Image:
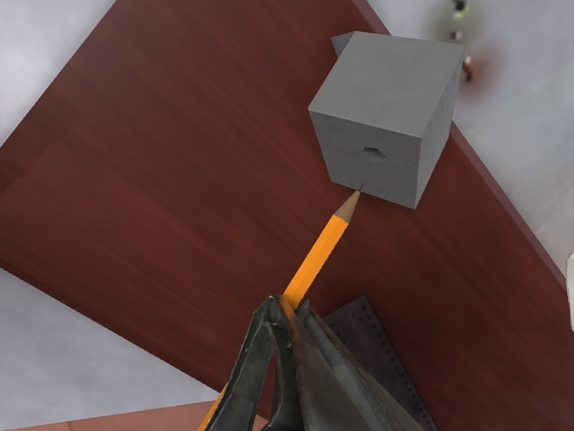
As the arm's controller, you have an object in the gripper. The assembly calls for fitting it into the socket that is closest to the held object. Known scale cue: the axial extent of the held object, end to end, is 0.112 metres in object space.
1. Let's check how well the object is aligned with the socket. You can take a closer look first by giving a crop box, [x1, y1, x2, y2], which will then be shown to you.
[290, 100, 440, 250]
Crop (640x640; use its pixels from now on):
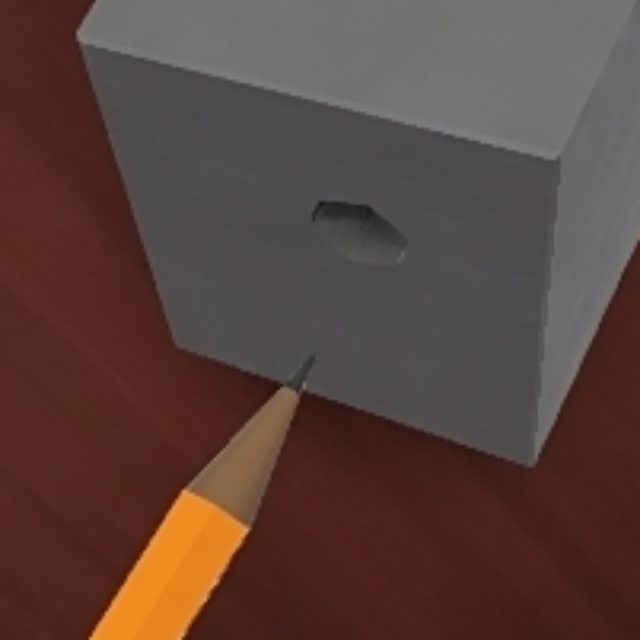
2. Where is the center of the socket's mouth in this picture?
[357, 233]
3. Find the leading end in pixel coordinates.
[314, 354]
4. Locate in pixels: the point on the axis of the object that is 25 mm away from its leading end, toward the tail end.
[169, 586]
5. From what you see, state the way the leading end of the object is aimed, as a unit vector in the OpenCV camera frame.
[0.54, -0.84, 0.05]
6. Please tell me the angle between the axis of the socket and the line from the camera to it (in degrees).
60 degrees
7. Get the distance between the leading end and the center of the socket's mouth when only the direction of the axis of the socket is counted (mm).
11.9 mm
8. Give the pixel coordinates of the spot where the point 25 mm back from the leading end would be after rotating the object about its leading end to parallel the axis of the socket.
[192, 588]
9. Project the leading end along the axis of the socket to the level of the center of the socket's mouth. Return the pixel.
[367, 251]
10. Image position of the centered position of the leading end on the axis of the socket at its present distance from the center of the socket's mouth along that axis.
[303, 337]
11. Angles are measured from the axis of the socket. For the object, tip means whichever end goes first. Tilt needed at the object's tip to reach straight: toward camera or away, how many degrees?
Away, 12°
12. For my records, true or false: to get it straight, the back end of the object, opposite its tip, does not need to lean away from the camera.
True
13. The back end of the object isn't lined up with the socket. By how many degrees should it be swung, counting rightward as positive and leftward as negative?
+4°
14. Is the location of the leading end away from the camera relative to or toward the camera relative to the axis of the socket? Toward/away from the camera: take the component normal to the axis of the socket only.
away
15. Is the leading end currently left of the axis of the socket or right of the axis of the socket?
right
